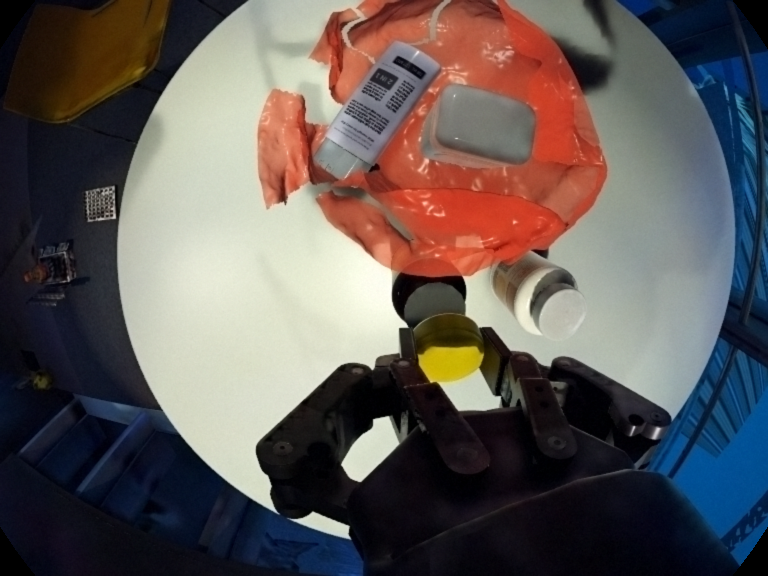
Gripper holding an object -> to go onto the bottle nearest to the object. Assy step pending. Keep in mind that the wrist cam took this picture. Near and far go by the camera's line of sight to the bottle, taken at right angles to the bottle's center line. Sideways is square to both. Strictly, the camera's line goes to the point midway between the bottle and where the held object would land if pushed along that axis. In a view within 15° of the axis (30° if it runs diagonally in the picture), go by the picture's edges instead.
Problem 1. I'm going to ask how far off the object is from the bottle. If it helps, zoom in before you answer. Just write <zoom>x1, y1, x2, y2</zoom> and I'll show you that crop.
<zoom>370, 270, 540, 440</zoom>
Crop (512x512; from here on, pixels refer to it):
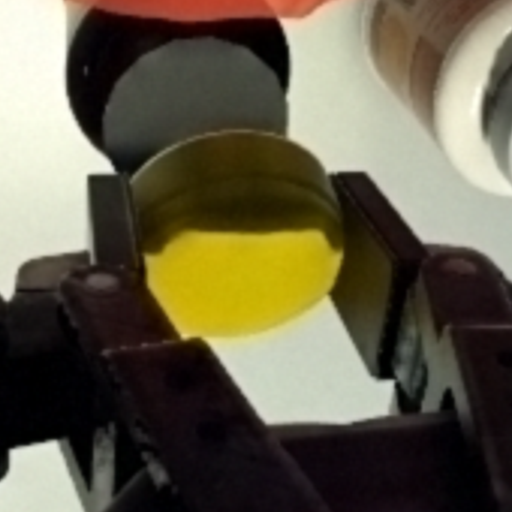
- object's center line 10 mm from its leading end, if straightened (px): (234, 239)
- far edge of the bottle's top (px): (223, 206)
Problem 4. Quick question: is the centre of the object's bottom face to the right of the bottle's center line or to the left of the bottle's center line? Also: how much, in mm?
0 mm
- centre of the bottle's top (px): (197, 128)
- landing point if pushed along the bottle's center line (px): (215, 180)
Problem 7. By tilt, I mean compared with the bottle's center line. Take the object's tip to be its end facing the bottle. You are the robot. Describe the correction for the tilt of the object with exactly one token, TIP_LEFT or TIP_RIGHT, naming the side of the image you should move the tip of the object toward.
TIP_LEFT
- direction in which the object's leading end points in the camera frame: [0.00, -0.60, 0.80]
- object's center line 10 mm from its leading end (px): (233, 252)
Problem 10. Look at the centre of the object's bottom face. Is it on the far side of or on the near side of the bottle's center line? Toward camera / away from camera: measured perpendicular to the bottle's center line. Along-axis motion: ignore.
far side
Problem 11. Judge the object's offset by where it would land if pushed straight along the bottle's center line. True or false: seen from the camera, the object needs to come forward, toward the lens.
True
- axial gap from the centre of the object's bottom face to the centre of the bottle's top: 13 mm
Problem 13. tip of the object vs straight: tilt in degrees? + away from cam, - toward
-17°
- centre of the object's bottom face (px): (225, 211)
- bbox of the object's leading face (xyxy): [117, 130, 331, 280]
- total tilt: 18°
